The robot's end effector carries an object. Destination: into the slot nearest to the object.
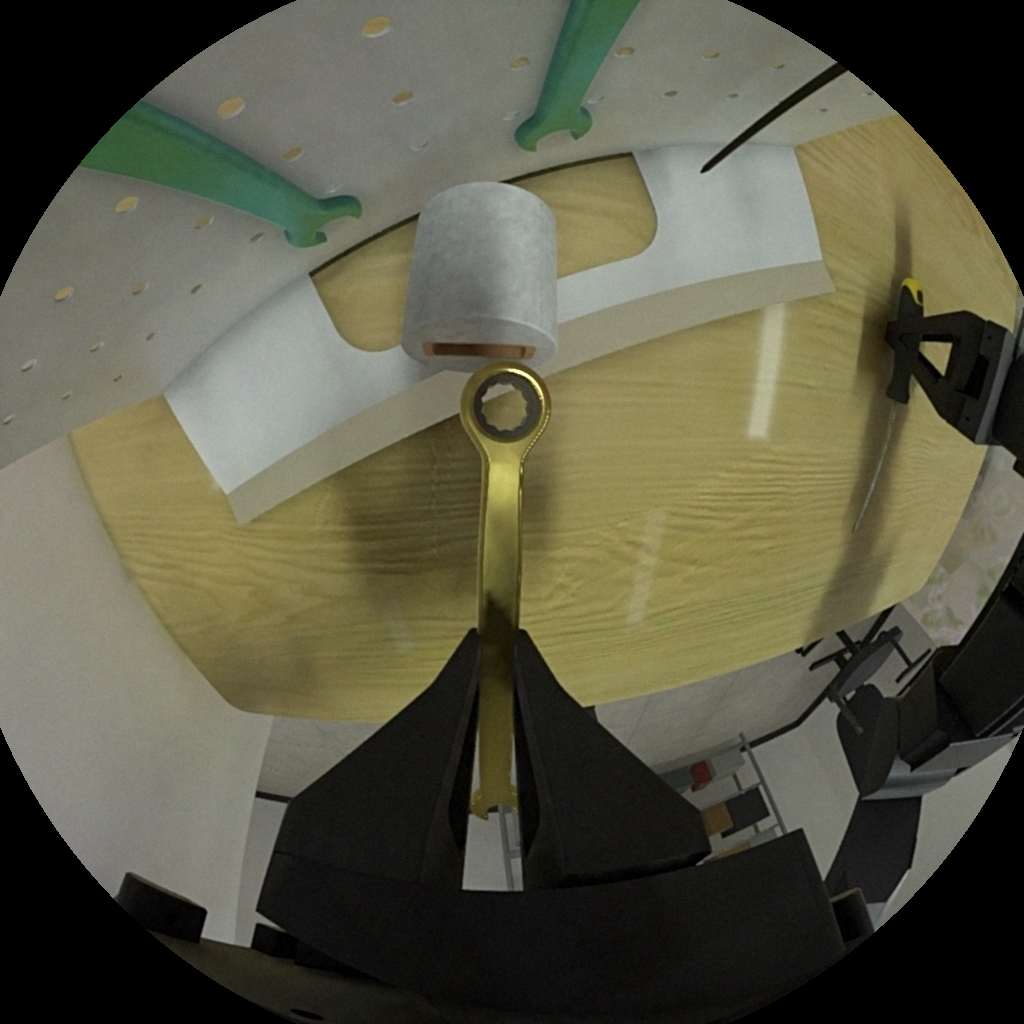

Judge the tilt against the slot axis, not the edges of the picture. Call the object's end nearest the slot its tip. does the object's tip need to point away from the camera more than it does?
yes

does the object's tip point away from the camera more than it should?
no

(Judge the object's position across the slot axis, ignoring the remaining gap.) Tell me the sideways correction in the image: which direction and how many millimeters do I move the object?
Left, 6.9 mm

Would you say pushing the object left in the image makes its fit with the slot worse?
No
